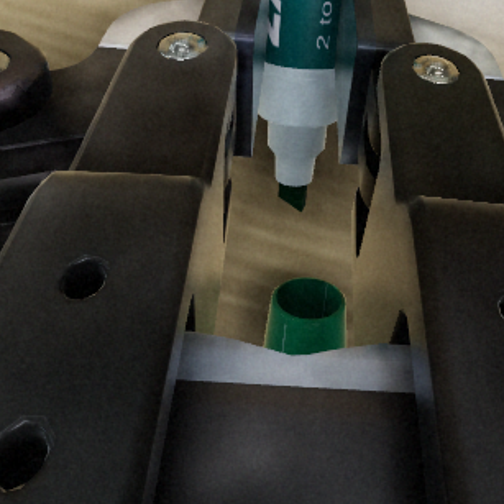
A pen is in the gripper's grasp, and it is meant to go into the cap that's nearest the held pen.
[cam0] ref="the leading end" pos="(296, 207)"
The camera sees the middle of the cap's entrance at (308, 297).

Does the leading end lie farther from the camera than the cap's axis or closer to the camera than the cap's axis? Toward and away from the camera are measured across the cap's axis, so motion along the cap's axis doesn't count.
Closer
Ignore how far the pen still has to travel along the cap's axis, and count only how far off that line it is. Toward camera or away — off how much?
2.4 mm toward the camera.
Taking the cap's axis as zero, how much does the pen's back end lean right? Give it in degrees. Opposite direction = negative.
0
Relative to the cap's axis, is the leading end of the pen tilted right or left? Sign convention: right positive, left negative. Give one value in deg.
0
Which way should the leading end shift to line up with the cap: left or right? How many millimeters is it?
Right, 3.8 mm
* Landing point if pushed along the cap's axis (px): (289, 303)
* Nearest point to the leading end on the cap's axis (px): (315, 203)
